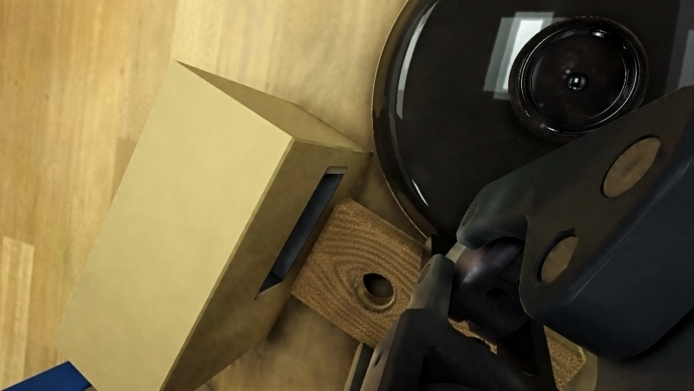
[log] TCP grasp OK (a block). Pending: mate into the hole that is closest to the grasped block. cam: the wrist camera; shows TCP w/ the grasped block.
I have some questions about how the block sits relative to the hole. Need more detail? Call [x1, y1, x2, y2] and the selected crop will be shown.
[190, 90, 460, 360]
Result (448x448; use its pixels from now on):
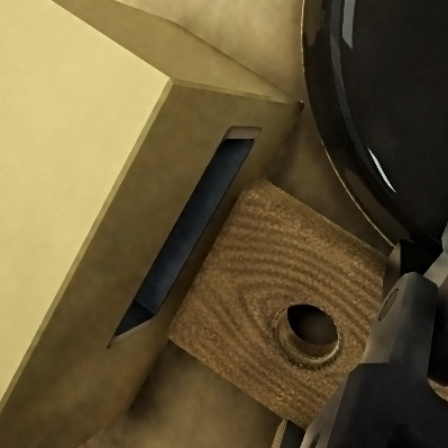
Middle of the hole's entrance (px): [185, 236]
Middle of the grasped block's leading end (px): [210, 256]
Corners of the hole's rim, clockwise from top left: [224, 138], [255, 138], [153, 317], [113, 338]
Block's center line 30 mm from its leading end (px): [328, 335]
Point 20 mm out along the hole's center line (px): [265, 294]
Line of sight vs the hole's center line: 73°
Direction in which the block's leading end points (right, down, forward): [-0.84, -0.52, 0.17]
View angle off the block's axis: 81°
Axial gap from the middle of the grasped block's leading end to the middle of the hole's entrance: 3.8 mm
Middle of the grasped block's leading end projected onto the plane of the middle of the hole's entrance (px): [197, 247]
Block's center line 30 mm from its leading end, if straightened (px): [325, 340]
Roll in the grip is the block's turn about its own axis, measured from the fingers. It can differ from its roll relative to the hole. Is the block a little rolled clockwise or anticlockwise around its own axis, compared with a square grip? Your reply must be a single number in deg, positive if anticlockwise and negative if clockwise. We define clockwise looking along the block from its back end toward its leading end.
5
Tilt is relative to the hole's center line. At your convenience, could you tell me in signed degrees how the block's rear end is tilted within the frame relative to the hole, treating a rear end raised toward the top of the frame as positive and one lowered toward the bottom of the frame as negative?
+3°
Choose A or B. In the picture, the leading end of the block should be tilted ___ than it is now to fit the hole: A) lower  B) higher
B
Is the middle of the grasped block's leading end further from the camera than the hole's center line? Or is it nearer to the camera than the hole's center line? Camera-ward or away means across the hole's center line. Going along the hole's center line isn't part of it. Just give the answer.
Further
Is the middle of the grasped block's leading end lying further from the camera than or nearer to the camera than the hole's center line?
Further
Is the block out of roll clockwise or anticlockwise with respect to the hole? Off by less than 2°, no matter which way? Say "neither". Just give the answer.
Anticlockwise
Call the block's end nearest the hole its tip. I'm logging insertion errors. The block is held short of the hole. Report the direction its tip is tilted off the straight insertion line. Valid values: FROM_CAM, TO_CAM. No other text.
TO_CAM
